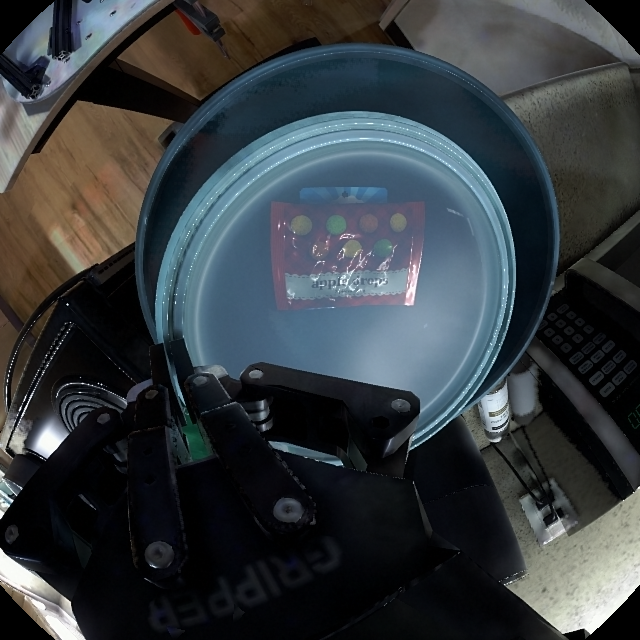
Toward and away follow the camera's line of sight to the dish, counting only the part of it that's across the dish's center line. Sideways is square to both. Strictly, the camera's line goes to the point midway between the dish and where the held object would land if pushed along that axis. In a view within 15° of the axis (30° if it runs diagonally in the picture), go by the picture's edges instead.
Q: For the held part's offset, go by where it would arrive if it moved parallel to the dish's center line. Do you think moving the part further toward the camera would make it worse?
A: No
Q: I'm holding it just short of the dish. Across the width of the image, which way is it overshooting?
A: To the left.
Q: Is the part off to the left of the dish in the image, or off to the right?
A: It's off to the left.
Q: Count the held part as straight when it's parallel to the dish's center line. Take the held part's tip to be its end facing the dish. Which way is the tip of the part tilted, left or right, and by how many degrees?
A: Left, 11.7 degrees
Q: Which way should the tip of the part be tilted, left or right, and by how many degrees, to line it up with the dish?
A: Right, 11.7 degrees
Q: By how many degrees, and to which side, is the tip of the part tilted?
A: 11.7° to the left
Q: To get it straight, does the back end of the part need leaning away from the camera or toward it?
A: Away from the camera
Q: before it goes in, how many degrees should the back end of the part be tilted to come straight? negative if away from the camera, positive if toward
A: -3.1°
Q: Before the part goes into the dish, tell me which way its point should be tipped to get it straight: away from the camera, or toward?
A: Toward
